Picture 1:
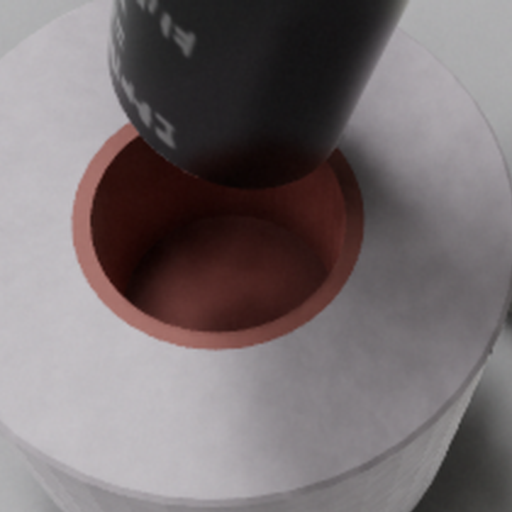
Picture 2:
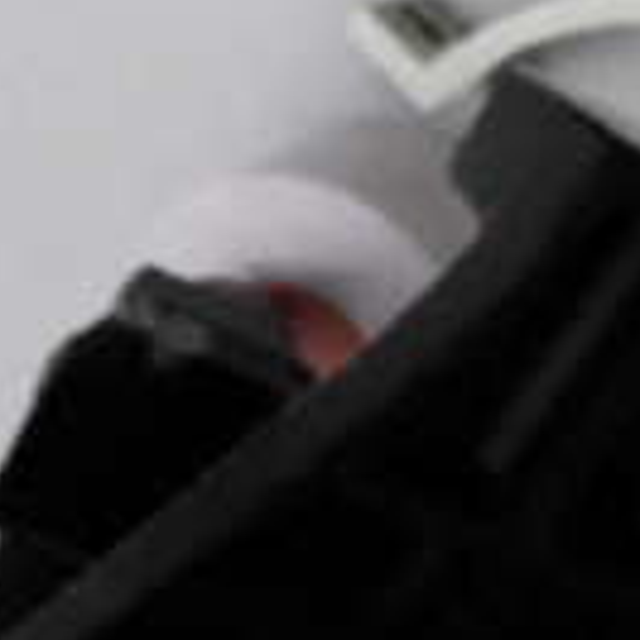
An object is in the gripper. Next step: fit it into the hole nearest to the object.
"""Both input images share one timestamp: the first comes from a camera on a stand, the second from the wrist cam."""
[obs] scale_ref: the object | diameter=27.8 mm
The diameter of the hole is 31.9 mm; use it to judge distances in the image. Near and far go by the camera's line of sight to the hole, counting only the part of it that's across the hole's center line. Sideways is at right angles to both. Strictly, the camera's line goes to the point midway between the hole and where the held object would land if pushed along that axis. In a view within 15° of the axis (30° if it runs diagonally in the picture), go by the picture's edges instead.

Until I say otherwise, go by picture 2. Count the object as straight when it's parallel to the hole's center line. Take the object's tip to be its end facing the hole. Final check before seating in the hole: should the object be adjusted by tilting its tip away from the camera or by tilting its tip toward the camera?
It should be adjusted by tilting its tip 16° toward the camera.
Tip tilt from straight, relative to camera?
16° away from the camera.
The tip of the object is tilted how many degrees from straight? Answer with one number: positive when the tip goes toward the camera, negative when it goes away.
-16°
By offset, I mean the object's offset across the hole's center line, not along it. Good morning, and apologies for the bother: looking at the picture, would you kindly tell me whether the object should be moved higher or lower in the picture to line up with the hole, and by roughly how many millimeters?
Lower, by 9.7 mm
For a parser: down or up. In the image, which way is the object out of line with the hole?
up
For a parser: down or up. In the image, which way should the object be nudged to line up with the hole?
down
